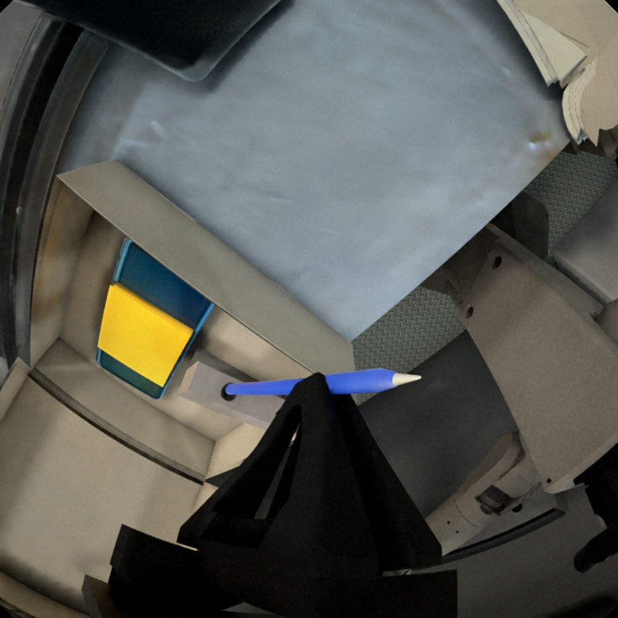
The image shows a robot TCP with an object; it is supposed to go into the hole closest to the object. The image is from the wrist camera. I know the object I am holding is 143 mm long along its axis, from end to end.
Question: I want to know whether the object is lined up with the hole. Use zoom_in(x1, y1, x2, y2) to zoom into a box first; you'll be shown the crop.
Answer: zoom_in(180, 350, 280, 450)
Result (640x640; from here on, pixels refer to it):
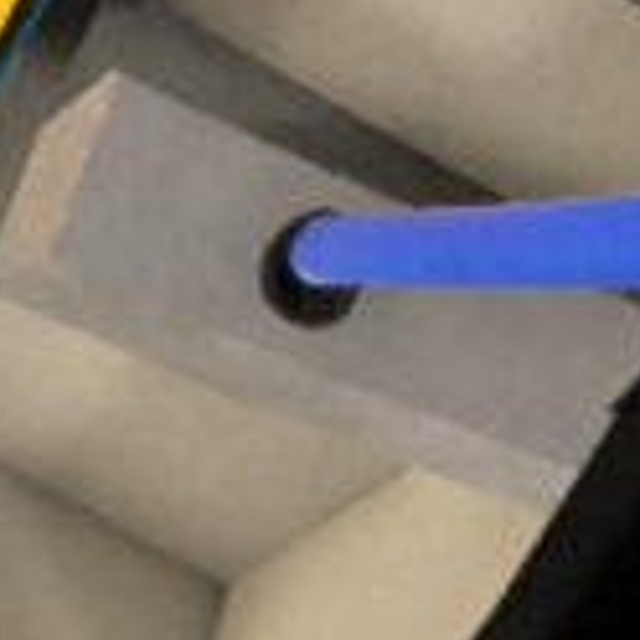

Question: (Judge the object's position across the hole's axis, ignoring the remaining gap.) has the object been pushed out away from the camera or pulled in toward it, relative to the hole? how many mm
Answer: pulled in toward the camera, 3.8 mm

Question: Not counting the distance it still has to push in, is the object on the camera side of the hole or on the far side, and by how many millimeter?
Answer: On the camera side, 3.8 mm.

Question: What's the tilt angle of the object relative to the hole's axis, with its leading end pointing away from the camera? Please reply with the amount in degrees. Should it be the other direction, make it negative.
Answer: 1.2

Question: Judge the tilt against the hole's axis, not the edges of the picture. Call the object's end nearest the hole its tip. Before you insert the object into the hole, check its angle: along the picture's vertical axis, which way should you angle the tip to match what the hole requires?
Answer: Down

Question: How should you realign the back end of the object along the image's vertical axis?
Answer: Tilt it up

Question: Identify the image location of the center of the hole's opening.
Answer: (314, 266)

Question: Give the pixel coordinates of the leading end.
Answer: (312, 250)

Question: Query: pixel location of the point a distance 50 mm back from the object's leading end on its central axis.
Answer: (538, 244)

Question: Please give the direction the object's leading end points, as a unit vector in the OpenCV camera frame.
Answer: [-0.61, 0.24, 0.76]

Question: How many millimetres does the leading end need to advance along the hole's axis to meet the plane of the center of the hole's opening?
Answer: 10.3 mm

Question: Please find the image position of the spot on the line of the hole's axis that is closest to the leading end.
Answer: (348, 255)

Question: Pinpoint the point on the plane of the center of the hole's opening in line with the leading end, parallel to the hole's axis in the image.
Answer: (279, 261)
